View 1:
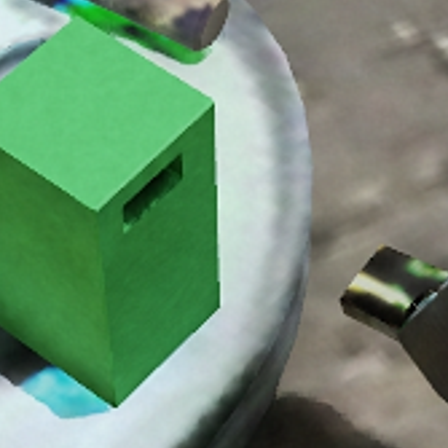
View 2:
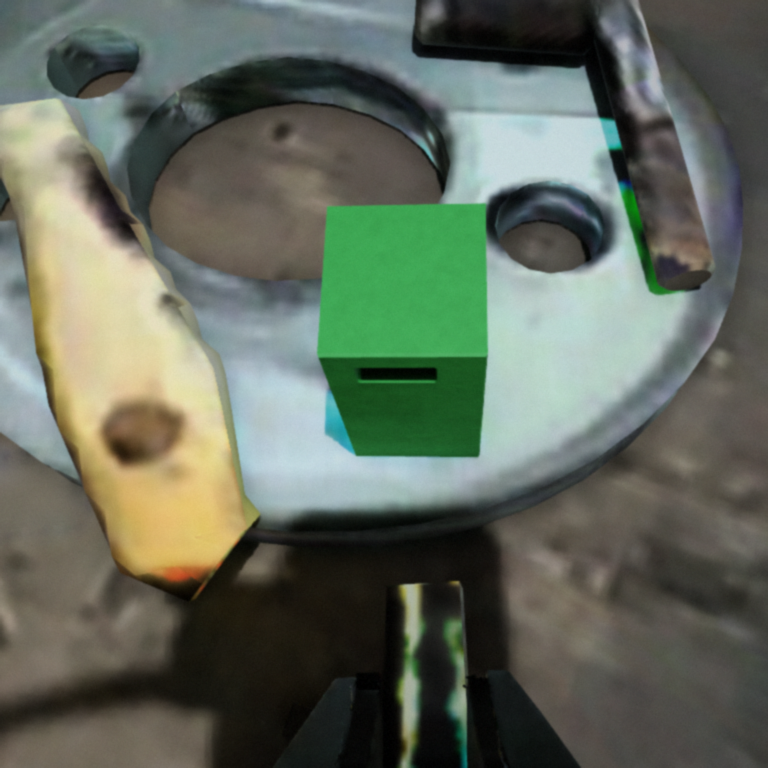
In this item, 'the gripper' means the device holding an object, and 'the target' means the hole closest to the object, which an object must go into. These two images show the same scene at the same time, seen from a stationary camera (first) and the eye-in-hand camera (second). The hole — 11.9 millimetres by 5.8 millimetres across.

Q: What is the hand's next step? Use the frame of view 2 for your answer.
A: Tilt the object's tail end 9.7° to the far side, pivoting on its leading end. Twist it 8.3° clockwise, as seen from its tail end. Shift the object 4.6 mm left and 2.7 mm to the far side. Then push it straight in.
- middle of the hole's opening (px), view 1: (152, 192)
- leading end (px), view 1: (362, 278)
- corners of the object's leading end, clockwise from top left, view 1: (381, 242), (386, 259), (343, 314), (337, 297)
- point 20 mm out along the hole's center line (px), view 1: (271, 270)
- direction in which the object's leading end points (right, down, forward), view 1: [-0.72, -0.37, 0.58]
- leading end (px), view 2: (425, 586)
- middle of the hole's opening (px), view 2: (396, 375)
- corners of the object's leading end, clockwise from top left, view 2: (385, 584), (459, 580), (463, 589), (392, 593)
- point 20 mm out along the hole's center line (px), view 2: (392, 510)
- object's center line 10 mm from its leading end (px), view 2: (425, 666)
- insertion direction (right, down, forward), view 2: [0.03, -0.93, 0.37]
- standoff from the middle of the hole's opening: 30.6 mm
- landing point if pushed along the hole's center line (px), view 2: (428, 368)
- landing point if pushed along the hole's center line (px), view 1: (175, 159)
